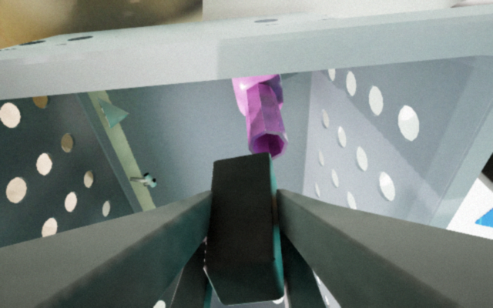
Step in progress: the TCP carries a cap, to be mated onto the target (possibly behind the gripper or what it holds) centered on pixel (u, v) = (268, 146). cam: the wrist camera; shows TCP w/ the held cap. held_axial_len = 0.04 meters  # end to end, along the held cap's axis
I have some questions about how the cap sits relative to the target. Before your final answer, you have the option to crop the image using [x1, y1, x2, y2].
[70, 68, 310, 308]
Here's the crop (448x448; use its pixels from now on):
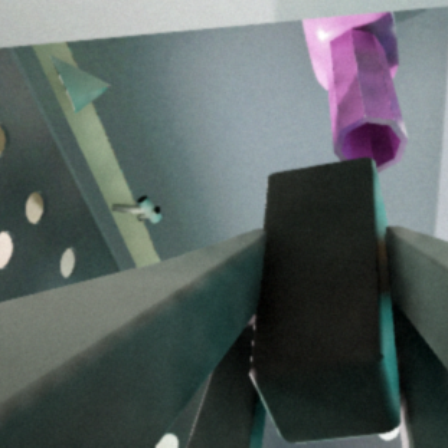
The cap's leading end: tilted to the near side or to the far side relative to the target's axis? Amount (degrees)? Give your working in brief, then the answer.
If it were straight, the cap would be seen about 45° from end-on
It's seen about 39° from end-on
Its back end leans 45 - 39 = 6° to the near side, so its leading end points to the far side
=> far side, 6 degrees
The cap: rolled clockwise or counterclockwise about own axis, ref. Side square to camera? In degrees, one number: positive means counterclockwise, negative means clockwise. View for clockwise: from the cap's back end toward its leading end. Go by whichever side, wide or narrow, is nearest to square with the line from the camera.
+13
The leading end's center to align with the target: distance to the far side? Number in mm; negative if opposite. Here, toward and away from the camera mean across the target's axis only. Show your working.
Leading end at (330, 207), target at (370, 146)
Gap along the axis ≈ 14.2 mm
Pushed straight on, it lands at (326, 159)
Its miss has a component of 7.2 px to the far side
Scale that way ≈ 3.78 px/mm
Offset = 7.2 / 3.78 = 1.9 mm
=> -1.9
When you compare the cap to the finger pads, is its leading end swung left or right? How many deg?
right, 1 degree
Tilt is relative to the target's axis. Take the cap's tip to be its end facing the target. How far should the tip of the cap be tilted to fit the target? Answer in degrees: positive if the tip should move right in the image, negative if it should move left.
-3°
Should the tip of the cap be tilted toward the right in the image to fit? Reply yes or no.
no
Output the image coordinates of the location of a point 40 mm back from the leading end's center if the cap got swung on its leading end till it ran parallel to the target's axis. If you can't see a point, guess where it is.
(347, 425)
